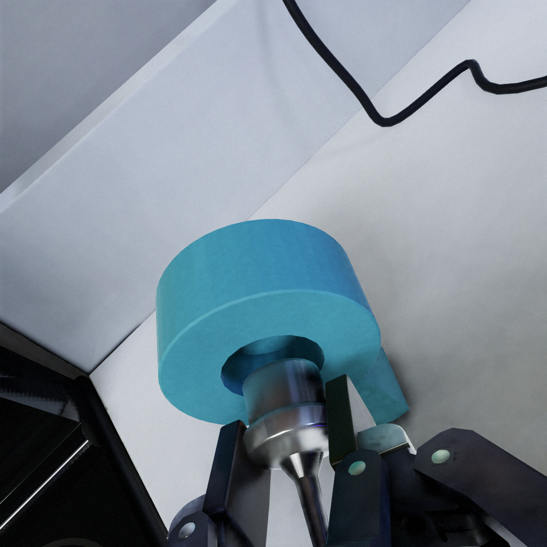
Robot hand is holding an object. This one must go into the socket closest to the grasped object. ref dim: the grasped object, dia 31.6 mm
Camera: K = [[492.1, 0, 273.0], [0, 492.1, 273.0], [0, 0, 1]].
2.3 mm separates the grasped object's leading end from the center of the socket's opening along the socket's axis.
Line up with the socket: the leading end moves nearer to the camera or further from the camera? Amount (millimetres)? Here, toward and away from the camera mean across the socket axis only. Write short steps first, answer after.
Leading end at (280, 377), socket at (273, 368)
Gap along the axis ≈ 2.3 mm
Pushed straight in, it lands at (279, 371)
Its miss has a component of 4.2 px further from the camera
Scale that way ≈ 1.68 px/mm
Offset = 4.2 / 1.68 = 2.5 mm
=> nearer, 2.5 mm
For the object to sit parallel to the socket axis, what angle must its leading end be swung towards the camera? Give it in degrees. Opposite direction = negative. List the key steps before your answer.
Leading end at (280, 377)
30 mm back along its center line: (303, 468)
If it were straight, that would be at (301, 465)
The difference has a component of 4.1 px further from the camera
At about 1.42 px/mm, that's 4.1 / 1.42 = 2.9 mm
Its back end leans asin(2.9 / 30) = 6° that way, so its leading end points nearer to the camera
=> -6
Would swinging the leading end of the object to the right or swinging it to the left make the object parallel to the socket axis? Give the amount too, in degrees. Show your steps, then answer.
Leading end at (280, 377)
30 mm back along its center line: (303, 468)
If it were straight, that would be at (301, 465)
The difference has a component of 1.6 px to the right
At about 3.47 px/mm, that's 1.6 / 3.47 = 0.5 mm
Its back end leans asin(0.5 / 30) = 1° that way, so its leading end points to the left
=> right, 1°
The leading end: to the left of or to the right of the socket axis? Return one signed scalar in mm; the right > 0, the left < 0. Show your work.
Leading end at (280, 377), socket at (273, 368)
Gap along the axis ≈ 2.3 mm
Pushed straight in, it lands at (279, 371)
Its miss has a component of 4.8 px to the right
Scale that way ≈ 3.03 px/mm
Offset = 4.8 / 3.03 = 1.6 mm
=> +1.6
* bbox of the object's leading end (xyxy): [241, 356, 318, 396]
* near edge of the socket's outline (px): (265, 337)
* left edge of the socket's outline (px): (221, 381)
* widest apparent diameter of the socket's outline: 105 px
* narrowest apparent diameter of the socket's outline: 59 px
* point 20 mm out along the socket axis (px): (286, 424)
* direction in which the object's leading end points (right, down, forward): [-0.22, -0.75, 0.62]
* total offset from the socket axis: 3.0 mm
